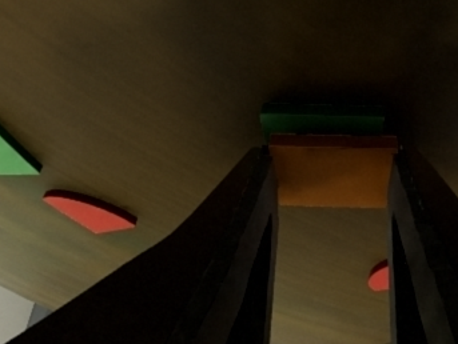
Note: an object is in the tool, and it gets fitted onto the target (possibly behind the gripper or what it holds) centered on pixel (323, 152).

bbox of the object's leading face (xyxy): [269, 132, 397, 195]
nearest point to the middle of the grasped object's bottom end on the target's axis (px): [322, 164]
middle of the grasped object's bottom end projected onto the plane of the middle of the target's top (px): [334, 155]
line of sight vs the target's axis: 56 degrees
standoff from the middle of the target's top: 3.2 mm
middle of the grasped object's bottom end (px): [333, 167]

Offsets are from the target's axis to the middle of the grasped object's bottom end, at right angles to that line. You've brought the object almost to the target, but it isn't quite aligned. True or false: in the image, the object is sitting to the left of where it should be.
False

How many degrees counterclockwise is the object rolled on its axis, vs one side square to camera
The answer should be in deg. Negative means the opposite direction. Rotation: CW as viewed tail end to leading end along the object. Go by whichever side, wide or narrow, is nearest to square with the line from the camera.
1

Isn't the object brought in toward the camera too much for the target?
No

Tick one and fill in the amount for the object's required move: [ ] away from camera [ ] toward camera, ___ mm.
Toward camera, 0.9 mm

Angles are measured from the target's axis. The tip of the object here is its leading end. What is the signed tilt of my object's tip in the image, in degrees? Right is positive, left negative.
-2°

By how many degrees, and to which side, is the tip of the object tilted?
2° to the left
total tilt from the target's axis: 2 degrees
